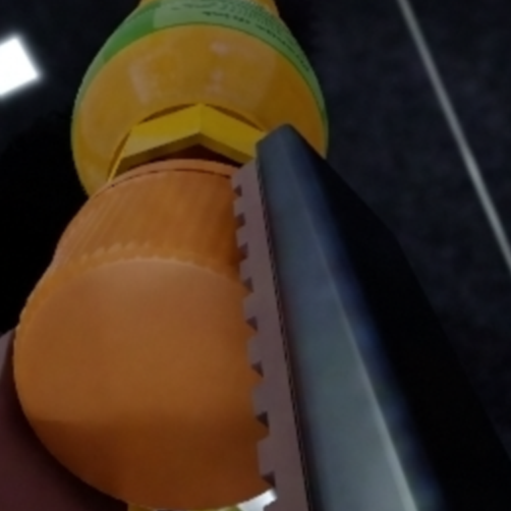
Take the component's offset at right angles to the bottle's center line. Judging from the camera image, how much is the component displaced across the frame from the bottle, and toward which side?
1 mm toward the right
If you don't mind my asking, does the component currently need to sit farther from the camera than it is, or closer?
closer
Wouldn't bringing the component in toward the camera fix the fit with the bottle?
Yes
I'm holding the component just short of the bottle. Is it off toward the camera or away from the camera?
It's off away from the camera.
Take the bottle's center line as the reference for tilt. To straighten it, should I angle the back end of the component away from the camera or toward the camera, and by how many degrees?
Toward the camera, 3 degrees
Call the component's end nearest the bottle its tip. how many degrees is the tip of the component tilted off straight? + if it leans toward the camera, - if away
+3°
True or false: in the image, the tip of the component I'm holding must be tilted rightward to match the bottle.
False
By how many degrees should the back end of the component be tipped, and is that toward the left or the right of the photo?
8°, toward the right.
